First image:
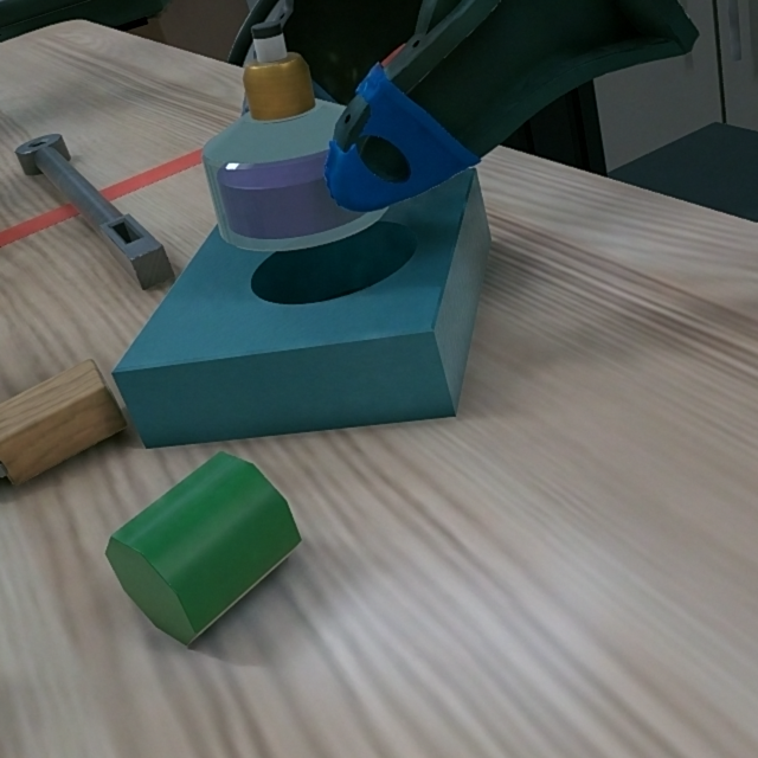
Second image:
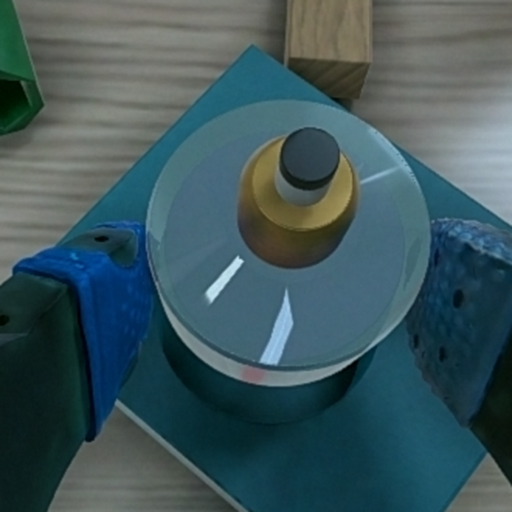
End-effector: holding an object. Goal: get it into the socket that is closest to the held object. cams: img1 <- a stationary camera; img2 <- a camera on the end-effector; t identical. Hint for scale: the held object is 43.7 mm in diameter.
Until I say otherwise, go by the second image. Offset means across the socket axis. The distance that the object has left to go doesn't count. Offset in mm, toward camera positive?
-4 mm
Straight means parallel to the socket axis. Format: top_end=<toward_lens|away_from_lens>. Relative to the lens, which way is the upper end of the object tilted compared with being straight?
top_end=toward_lens
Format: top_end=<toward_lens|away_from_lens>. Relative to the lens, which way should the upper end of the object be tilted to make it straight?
top_end=away_from_lens
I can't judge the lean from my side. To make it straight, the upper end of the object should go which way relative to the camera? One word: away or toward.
away
